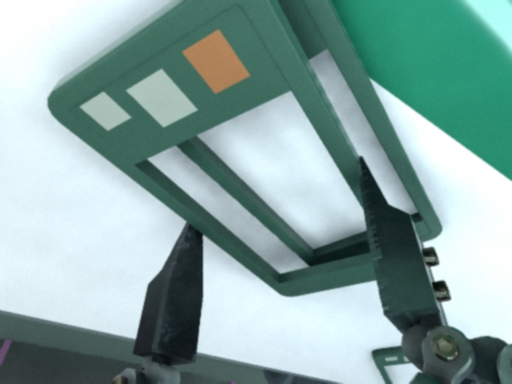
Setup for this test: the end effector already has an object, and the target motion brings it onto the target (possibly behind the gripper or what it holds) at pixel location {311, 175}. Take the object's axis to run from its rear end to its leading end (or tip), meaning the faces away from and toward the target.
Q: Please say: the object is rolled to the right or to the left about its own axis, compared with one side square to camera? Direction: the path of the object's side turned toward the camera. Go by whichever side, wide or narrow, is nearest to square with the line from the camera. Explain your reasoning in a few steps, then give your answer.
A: Across its leading end, its midline runs from (203, 221) to (364, 166)
Square to the camera, that would run from (185, 197) to (367, 197)
So it's rolled about 29° to the left
=> Left

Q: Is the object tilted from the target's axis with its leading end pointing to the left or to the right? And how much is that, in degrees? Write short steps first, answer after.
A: Leading end at (275, 197)
10 mm back along its center line: (275, 216)
If it were straight, that would be at (275, 215)
The difference has a component of 1.0 px to the left
At about 2.46 px/mm, that's 1.0 / 2.46 = 0.4 mm
Its rear end leans asin(0.4 / 10) = 2° that way, so its leading end points to the right
=> 2° right

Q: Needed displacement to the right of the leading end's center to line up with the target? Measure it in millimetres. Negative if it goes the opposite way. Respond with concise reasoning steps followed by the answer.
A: Leading end at (275, 197), target at (311, 175)
Gap along the axis ≈ 11.8 mm
Pushed straight on, it lands at (274, 177)
Its miss has a component of 37.1 px to the left
Scale that way ≈ 2.26 px/mm
Offset = 37.1 / 2.26 = 16.4 mm
=> 16.4

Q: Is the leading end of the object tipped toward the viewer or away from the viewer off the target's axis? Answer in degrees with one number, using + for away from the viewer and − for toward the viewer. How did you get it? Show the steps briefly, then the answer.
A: Leading end at (275, 197)
10 mm back along its center line: (275, 216)
If it were straight, that would be at (275, 215)
The difference has a component of 0.7 px away from the viewer
At about 1.54 px/mm, that's 0.7 / 1.54 = 0.5 mm
Its rear end leans asin(0.5 / 10) = 3° that way, so its leading end points toward the viewer
=> -3

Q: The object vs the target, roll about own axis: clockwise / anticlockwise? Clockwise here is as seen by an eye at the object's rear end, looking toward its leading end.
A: Clockwise
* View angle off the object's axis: 51°
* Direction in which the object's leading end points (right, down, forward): [0.03, -0.77, 0.63]
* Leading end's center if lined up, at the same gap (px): (314, 195)
